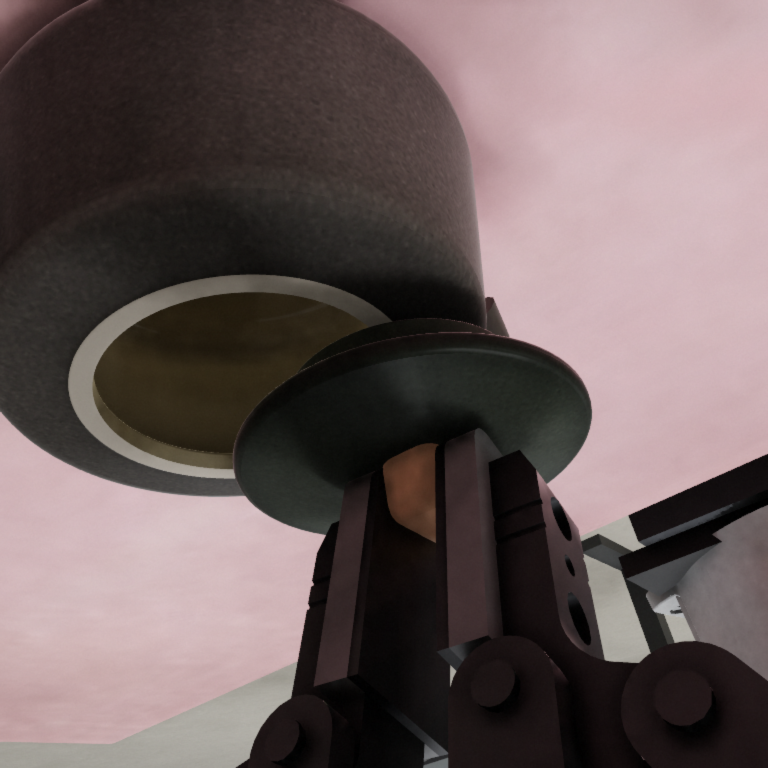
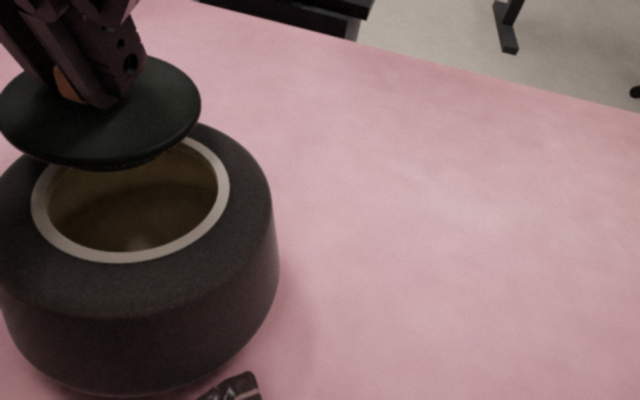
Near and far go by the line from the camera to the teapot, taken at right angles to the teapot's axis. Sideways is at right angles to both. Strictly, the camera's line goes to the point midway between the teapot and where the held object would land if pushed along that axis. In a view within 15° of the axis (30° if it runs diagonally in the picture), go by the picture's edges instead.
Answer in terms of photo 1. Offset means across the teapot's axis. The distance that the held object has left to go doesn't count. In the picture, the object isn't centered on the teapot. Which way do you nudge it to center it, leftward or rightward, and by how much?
Leftward, 27 mm
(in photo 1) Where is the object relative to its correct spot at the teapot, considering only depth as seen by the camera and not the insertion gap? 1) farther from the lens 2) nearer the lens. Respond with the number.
1
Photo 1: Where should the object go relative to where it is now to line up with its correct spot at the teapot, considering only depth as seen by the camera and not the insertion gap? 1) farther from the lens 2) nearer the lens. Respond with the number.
2
